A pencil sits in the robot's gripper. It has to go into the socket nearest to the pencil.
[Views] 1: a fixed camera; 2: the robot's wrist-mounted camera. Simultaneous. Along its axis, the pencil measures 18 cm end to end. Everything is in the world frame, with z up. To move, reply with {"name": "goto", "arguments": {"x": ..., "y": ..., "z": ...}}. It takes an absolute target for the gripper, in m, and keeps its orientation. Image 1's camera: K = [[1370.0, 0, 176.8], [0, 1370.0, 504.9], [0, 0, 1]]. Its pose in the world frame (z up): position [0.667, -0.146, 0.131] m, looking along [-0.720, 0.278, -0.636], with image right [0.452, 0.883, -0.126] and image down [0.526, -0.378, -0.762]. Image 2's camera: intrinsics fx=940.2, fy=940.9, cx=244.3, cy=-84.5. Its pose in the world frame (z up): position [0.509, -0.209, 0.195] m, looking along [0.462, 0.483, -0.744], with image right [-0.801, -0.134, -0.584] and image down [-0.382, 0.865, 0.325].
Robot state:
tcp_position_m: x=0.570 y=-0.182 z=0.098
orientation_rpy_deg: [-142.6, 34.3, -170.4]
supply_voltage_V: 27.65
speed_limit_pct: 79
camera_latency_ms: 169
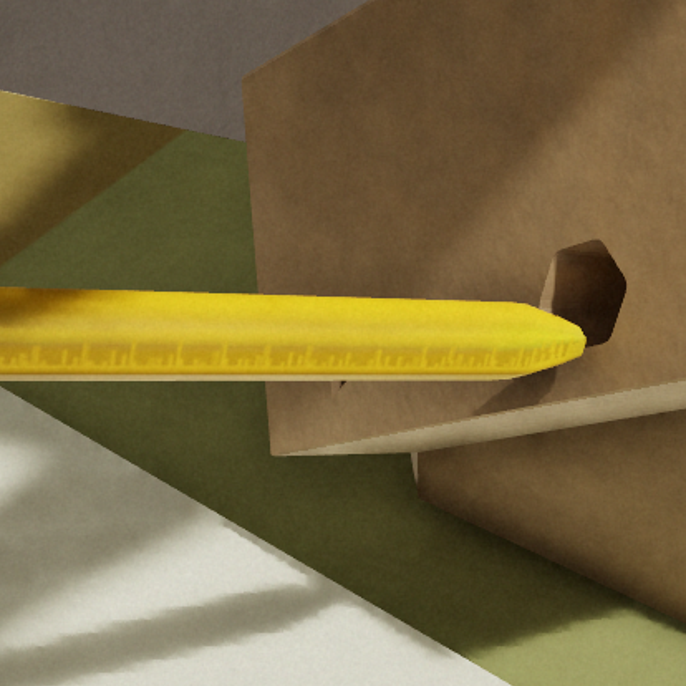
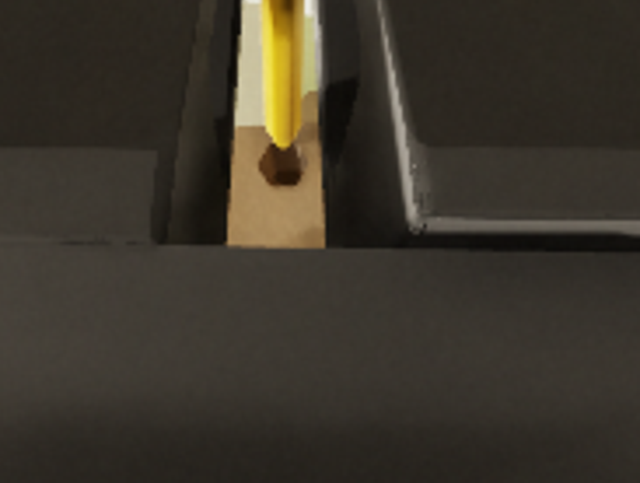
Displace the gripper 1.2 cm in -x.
{"name": "goto", "arguments": {"x": 0.558, "y": -0.182, "z": 0.098}}
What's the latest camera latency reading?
169 ms
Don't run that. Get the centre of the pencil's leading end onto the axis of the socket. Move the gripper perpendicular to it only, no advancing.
{"name": "goto", "arguments": {"x": 0.568, "y": -0.180, "z": 0.102}}
